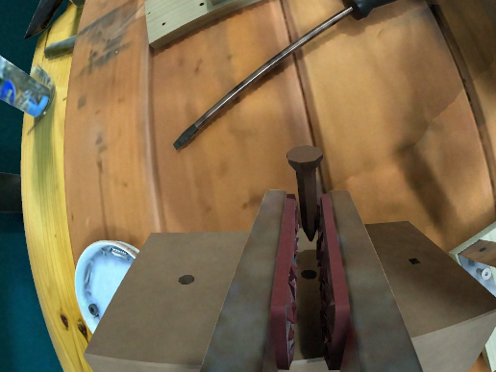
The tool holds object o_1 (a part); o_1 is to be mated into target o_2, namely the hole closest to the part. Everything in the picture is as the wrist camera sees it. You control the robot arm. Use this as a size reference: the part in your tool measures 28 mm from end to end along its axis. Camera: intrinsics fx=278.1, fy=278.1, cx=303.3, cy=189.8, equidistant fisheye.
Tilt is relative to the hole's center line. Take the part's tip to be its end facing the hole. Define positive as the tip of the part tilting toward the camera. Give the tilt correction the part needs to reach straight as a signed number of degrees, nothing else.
17

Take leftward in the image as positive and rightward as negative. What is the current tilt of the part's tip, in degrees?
-5°
